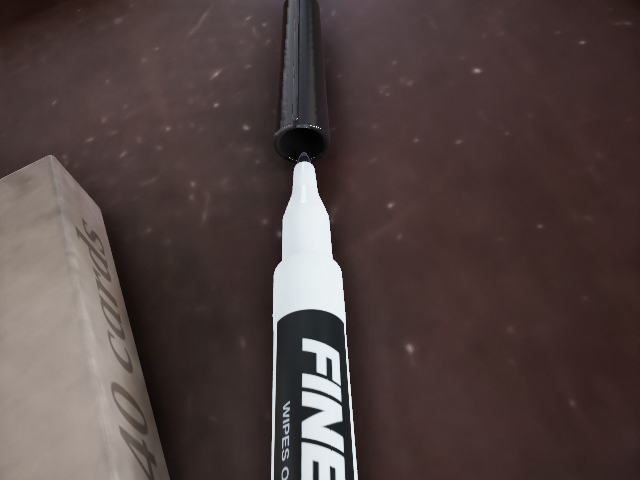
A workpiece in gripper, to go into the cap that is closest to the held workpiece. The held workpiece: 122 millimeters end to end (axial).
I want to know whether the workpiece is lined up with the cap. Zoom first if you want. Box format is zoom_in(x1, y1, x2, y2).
zoom_in(220, 40, 420, 240)
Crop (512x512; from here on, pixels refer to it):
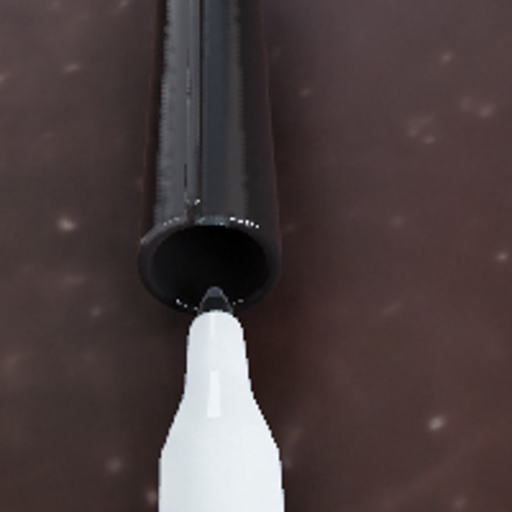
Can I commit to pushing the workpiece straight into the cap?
No. Tilt the workpiece's back end 11° farther from the camera, pivoting on its leading end. Move the workpiece 2 mm closer to the camera. Then slide it straight in.
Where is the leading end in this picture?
(214, 290)
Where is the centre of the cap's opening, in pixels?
(209, 269)
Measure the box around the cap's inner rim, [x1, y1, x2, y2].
[151, 227, 267, 309]
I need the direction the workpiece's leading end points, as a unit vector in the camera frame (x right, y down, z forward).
[-0.04, -0.70, 0.72]
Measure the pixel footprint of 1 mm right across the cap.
12.9
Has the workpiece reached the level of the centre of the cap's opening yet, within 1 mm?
yes
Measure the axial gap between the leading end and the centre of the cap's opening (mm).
0
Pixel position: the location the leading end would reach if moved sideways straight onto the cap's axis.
(209, 270)
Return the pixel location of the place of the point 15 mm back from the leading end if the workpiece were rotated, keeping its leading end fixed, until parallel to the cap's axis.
(215, 440)
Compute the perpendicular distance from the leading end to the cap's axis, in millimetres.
2
